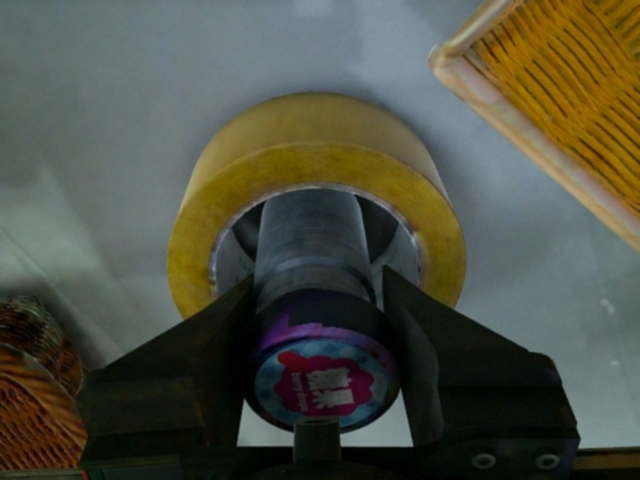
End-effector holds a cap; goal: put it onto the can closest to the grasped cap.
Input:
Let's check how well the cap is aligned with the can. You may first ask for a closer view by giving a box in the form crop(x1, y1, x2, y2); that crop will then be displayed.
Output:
crop(210, 220, 440, 450)
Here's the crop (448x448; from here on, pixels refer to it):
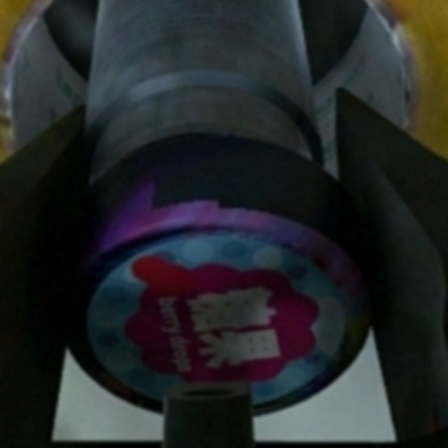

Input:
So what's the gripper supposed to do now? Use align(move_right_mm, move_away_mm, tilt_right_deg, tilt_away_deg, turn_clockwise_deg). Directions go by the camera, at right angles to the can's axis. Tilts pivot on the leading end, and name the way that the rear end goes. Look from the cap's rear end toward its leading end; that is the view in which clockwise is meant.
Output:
align(-1.9, 0.0, 1, -2, 0)

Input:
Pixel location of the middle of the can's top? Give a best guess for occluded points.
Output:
[203, 225]

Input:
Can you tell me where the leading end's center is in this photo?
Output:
[214, 246]

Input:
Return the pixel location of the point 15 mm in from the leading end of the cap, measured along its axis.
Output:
[216, 316]

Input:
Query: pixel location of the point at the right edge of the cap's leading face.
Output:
[362, 243]

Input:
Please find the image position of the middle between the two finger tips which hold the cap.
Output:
[211, 110]

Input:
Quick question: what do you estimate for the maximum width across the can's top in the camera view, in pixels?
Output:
234 px

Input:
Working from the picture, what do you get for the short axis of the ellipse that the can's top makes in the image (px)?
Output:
174 px

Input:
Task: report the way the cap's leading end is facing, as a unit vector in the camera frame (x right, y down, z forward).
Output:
[-0.01, -0.58, 0.82]

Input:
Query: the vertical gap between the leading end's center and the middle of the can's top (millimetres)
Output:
5.4 mm

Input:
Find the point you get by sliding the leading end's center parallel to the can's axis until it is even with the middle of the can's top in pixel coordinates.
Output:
[214, 224]
